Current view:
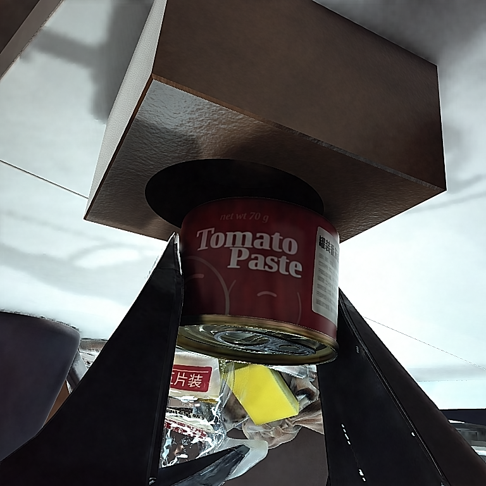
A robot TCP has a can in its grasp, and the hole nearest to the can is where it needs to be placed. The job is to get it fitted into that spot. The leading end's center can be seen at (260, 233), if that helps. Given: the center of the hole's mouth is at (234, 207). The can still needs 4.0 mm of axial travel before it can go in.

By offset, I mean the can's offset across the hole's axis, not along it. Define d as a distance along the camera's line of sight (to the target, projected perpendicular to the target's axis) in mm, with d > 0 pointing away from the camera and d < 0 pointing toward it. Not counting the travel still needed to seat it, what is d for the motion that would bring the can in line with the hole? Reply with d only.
-9.2
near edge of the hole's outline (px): (236, 159)
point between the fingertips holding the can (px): (254, 267)
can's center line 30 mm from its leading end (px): (250, 321)
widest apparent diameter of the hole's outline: 180 px
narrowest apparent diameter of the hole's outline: 81 px
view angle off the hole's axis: 63.4 deg
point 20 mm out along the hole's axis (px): (227, 266)
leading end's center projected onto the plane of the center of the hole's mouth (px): (261, 222)
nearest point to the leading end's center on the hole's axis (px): (232, 218)
